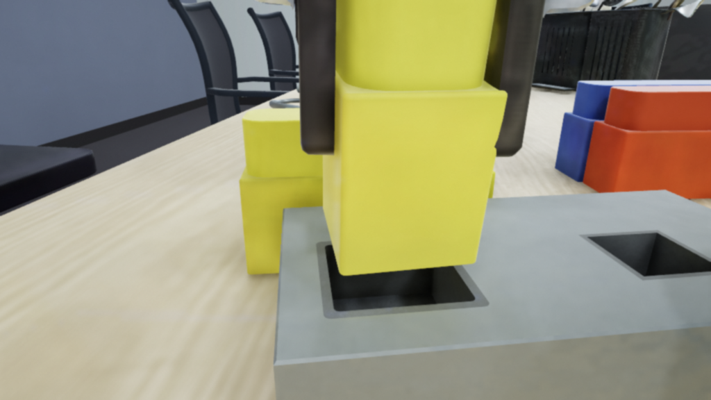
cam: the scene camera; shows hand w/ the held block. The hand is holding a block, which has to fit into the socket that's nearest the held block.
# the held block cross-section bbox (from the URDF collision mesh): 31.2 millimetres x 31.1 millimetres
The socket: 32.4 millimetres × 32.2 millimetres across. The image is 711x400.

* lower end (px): (392, 232)
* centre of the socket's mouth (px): (392, 269)
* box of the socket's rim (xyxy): [324, 238, 477, 311]
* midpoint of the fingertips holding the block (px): (403, 145)
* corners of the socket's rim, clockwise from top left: (324, 245), (434, 238), (477, 300), (334, 311)
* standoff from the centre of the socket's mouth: 10.2 mm
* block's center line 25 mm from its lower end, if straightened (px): (395, 132)
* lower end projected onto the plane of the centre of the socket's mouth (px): (391, 268)
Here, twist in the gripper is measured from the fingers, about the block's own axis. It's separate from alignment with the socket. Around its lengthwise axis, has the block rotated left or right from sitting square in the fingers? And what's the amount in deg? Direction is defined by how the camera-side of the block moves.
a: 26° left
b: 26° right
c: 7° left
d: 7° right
d
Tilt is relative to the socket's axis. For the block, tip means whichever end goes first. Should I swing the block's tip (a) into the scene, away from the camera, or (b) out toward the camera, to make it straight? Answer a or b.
b
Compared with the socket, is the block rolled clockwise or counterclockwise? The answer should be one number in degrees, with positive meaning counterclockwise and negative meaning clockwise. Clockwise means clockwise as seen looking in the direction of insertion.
+3
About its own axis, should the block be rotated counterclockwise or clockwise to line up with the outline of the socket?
clockwise
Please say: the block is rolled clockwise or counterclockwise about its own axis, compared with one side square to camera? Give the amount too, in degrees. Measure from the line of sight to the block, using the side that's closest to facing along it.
17° counterclockwise
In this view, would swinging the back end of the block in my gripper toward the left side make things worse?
No
